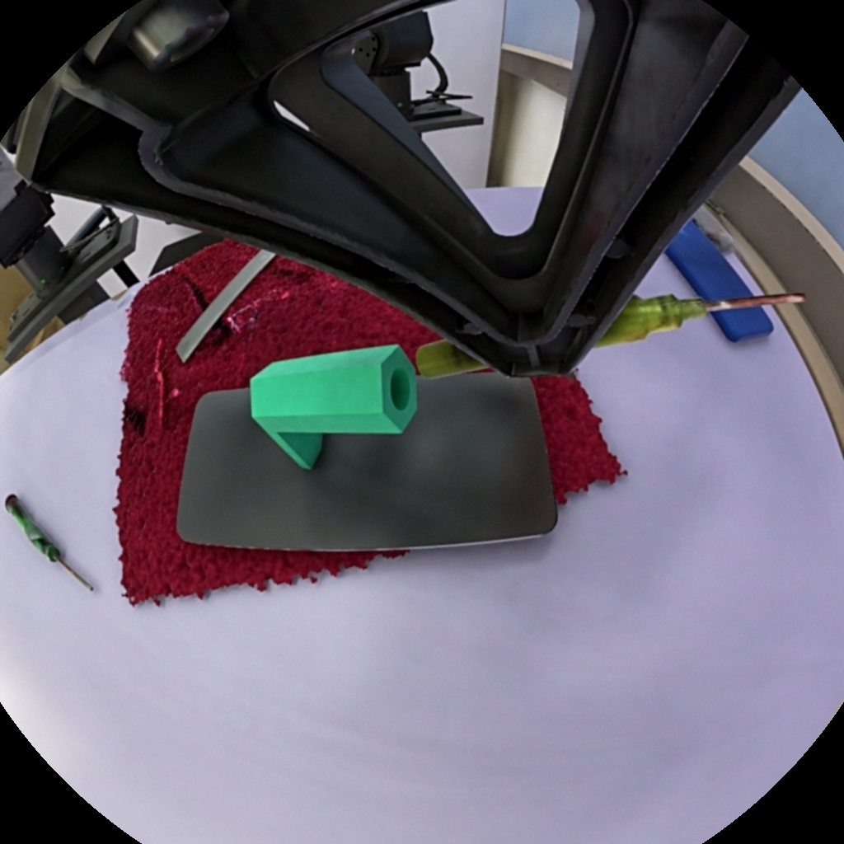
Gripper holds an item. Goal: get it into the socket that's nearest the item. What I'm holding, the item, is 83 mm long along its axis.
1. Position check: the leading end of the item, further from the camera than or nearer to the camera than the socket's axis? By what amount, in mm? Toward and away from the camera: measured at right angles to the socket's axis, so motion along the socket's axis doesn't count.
Further, 1.3 mm
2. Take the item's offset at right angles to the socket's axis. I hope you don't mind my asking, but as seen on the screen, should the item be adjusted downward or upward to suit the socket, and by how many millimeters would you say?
Downward, 5.6 mm
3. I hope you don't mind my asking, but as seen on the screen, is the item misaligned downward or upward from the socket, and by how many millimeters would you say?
Upward, 5.6 mm
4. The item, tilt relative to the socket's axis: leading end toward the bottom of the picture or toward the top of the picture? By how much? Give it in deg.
Down, 7°
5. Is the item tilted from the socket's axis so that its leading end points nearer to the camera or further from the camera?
Further
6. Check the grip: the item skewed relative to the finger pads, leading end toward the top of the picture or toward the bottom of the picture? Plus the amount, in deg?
Down, 1°
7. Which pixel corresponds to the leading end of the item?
[425, 362]
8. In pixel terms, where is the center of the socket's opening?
[400, 388]
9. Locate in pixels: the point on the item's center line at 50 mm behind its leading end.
[653, 314]
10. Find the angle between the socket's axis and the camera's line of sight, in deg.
63°
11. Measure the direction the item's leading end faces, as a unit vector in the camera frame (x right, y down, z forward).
[-0.80, 0.11, 0.58]
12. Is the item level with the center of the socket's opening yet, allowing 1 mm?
No
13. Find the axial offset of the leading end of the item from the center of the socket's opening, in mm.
6.2 mm
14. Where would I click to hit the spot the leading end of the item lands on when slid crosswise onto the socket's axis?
[424, 387]
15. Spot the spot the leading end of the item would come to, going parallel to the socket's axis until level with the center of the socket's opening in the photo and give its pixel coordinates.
[401, 364]
